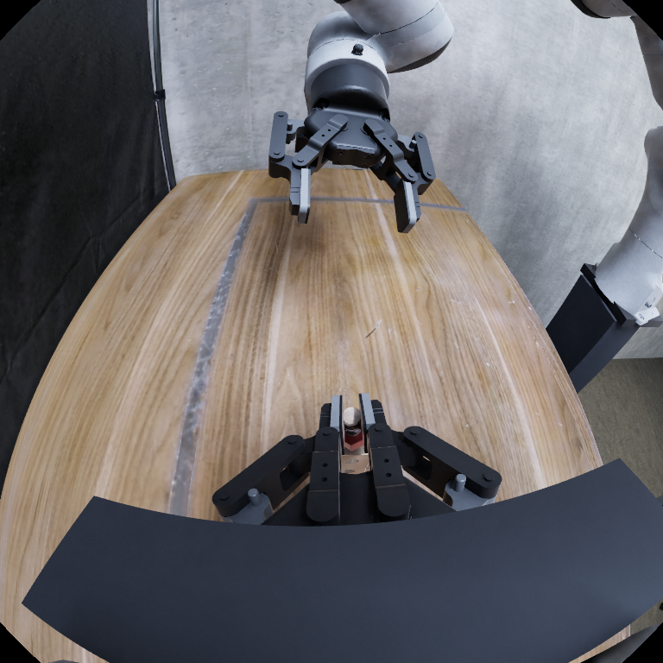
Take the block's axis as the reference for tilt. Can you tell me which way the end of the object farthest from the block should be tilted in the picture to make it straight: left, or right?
Right

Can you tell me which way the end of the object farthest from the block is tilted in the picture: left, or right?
Left
